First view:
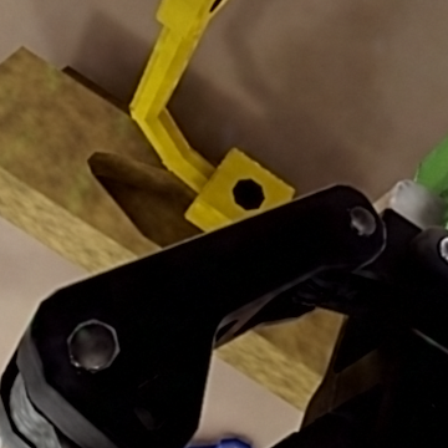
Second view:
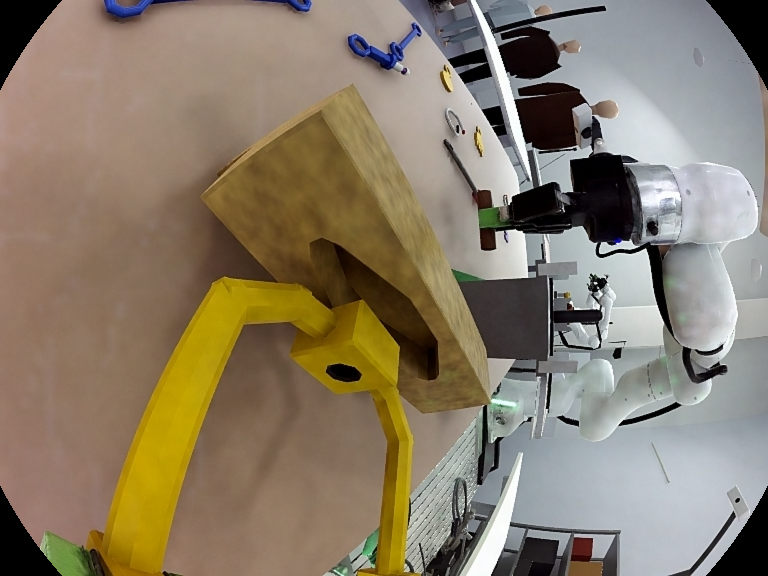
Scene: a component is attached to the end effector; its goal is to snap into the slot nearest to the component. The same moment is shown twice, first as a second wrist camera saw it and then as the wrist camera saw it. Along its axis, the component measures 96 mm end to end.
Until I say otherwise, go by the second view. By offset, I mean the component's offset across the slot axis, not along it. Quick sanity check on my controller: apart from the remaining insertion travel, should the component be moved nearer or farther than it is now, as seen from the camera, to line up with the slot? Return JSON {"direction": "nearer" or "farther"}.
{"direction": "farther"}
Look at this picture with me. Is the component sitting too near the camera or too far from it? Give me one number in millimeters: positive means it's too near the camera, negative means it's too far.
+1.0 mm
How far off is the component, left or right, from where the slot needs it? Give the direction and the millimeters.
12.5 mm left
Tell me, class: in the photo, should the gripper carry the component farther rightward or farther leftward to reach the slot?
It should carry it farther rightward.
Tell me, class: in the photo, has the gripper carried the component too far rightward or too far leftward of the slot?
It has carried it too far leftward.
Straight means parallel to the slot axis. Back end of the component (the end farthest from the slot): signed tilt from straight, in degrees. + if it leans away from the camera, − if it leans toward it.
-4°
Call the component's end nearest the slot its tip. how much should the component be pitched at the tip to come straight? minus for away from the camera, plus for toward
+4°
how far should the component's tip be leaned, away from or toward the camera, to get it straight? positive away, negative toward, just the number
-4°
